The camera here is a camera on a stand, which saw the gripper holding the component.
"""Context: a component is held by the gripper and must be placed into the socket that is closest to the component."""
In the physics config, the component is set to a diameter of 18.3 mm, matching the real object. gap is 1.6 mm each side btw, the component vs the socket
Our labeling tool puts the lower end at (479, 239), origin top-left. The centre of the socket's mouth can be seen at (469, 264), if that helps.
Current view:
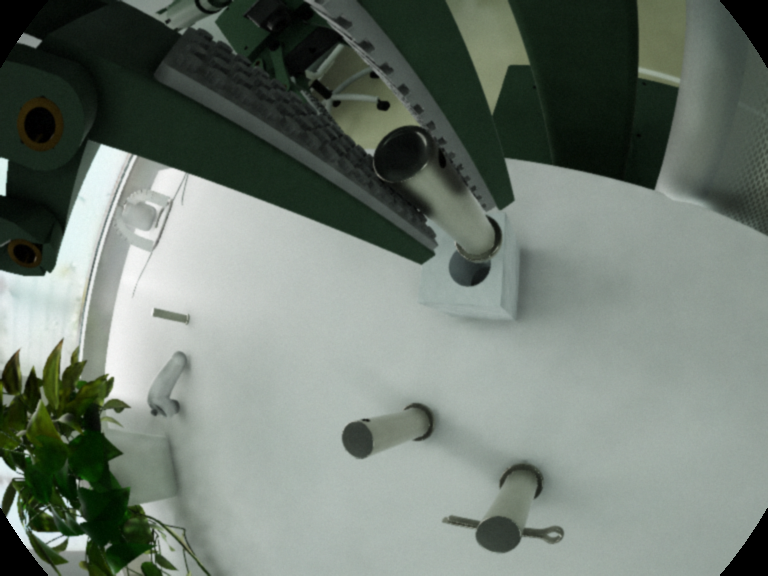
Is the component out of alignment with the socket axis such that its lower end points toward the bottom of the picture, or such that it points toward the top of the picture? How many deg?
up, 6°

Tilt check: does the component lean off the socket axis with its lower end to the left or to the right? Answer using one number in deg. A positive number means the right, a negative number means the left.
-2
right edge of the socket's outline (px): (490, 261)
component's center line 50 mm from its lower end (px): (429, 181)
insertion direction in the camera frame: [0.54, 0.23, 0.81]
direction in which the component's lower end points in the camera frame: [0.51, 0.12, 0.85]
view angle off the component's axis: 20°
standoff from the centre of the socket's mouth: 31 mm
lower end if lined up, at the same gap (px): (445, 241)
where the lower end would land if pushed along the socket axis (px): (496, 264)
